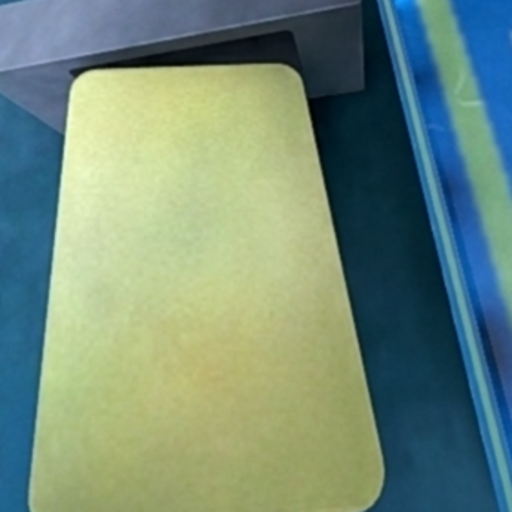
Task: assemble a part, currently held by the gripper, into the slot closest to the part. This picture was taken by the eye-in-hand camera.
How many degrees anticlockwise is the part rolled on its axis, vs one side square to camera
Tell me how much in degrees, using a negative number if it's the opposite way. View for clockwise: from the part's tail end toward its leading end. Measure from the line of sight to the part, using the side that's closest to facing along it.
-2

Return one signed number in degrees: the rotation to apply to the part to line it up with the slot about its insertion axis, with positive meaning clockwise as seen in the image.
-18

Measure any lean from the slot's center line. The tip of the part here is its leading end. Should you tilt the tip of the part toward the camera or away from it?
toward

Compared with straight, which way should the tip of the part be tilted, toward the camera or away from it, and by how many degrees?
Toward the camera, 8°

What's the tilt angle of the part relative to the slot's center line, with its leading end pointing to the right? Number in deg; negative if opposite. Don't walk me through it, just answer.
-1
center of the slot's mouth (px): (187, 70)
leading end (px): (186, 86)
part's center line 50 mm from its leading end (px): (194, 235)
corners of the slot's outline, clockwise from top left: (65, 70), (292, 28), (303, 70), (103, 103)
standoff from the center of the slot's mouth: 6.4 mm
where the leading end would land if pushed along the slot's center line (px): (185, 70)
